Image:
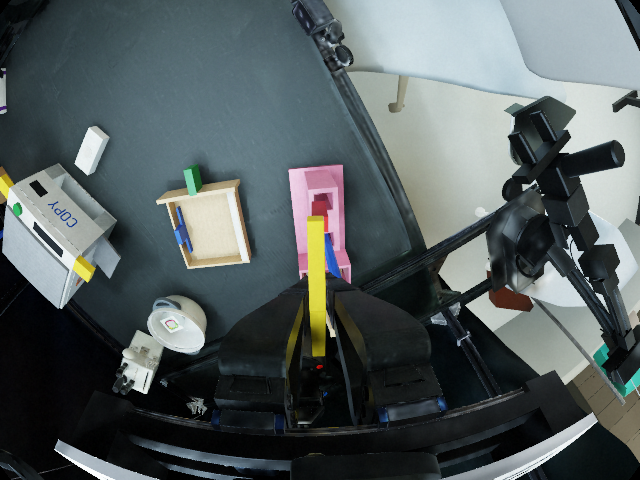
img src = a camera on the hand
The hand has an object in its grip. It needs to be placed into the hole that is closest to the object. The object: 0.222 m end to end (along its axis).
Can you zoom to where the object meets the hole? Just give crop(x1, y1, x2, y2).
crop(270, 150, 370, 250)
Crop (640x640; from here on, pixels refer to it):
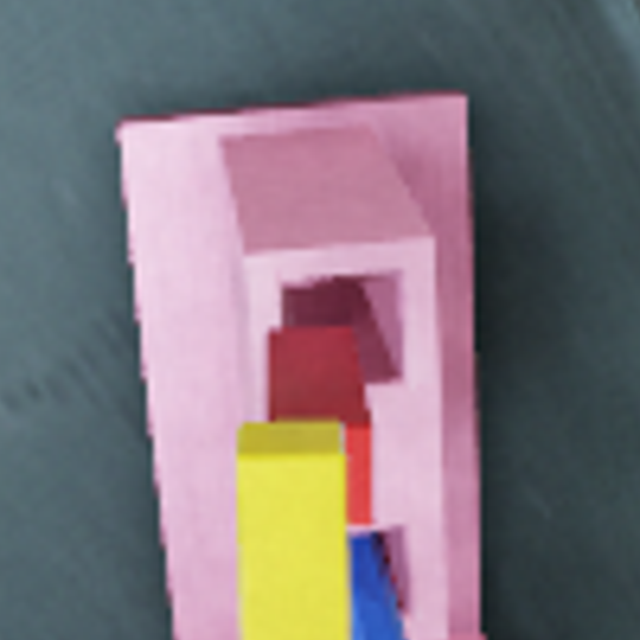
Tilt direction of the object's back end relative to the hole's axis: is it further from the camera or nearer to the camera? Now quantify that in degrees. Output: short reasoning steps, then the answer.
Leading end at x=310, y=369
50 mm back along its center line: x=318, y=456
If it were straight, that would be at x=344, y=496
The difference has a component of 43.8 px nearer to the camera
At about 6.18 px/mm, that's 43.8 / 6.18 = 7.1 mm
Its back end leans asin(7.1 / 50) = 8° that way, so its leading end points further from the camera
So: 8° nearer
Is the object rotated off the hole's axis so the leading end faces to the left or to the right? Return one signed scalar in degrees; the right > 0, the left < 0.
2
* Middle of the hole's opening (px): x=345, y=335
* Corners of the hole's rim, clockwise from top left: x=280, y=283, x=402, y=272, x=407, y=385, x=289, y=396
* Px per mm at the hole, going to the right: 5.5
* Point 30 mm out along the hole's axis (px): x=367, y=399
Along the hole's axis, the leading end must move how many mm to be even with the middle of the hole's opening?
Unclear at this size: roughly 0 to 31 mm. A closer look would help.
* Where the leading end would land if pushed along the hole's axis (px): x=301, y=338
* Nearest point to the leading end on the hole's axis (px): x=355, y=366
